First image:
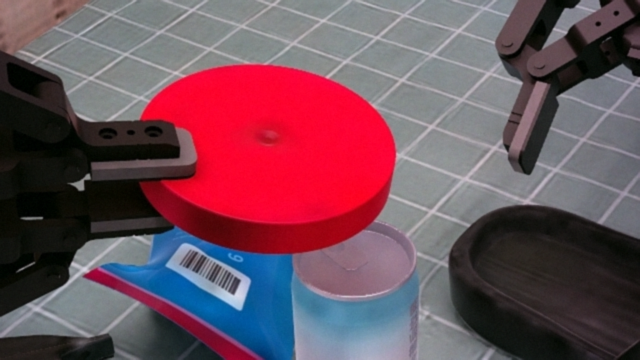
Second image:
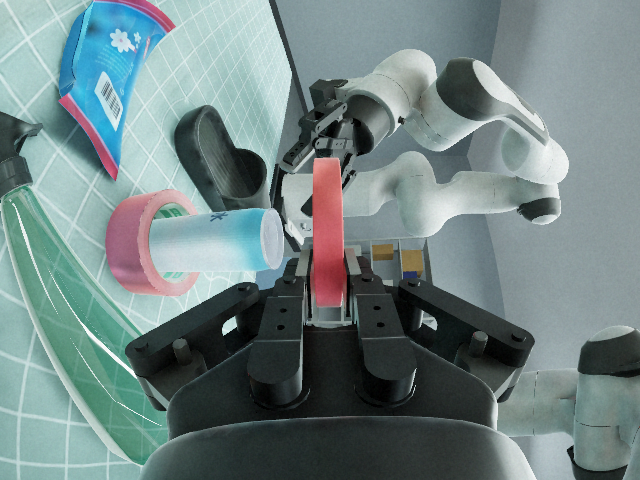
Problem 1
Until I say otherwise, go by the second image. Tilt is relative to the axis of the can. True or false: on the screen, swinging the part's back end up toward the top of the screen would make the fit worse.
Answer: False

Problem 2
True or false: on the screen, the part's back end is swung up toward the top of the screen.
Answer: False

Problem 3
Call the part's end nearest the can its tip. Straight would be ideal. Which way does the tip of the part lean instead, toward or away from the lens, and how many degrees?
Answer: Toward the lens, 8.7°

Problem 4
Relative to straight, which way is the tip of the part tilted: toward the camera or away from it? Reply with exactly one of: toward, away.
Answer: toward

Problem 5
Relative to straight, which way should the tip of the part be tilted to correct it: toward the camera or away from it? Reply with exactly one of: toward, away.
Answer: away

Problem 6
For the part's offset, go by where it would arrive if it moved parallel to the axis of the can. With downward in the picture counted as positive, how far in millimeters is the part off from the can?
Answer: -3 mm

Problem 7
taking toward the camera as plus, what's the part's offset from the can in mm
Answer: +34 mm

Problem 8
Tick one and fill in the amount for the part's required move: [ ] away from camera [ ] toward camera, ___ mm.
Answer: Away from camera, 34 mm
